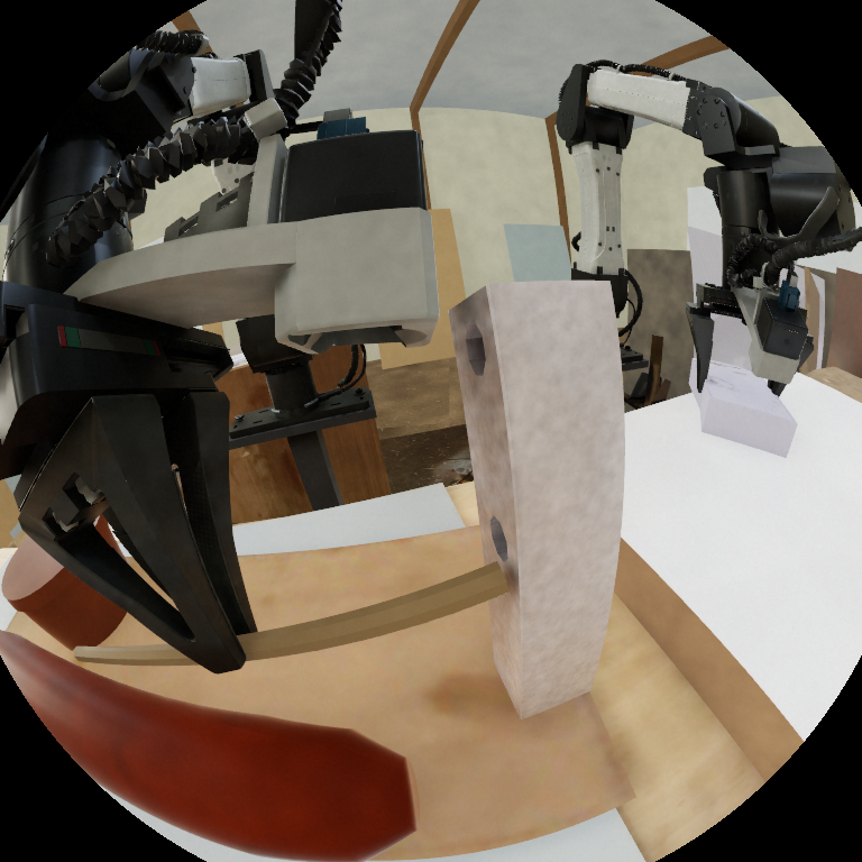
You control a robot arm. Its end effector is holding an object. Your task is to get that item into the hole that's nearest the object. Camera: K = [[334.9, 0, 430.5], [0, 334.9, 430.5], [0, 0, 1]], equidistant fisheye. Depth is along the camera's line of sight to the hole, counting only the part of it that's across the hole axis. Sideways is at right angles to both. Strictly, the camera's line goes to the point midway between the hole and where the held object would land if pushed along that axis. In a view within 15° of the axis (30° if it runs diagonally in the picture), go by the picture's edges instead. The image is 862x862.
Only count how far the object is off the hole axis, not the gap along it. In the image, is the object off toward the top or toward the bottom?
Bottom

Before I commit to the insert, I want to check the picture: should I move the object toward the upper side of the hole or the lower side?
Move it toward the upper side in the picture.

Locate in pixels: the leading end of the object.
(503, 576)

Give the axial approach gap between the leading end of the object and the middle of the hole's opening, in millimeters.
1.9 mm

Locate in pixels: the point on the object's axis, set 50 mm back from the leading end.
(326, 633)

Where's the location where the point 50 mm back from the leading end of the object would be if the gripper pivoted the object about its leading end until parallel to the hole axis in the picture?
(308, 617)

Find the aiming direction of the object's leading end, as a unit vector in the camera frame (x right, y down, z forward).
[0.93, -0.37, 0.01]

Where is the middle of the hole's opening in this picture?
(498, 538)

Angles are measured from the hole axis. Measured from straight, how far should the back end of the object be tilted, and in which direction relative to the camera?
11°, toward the camera
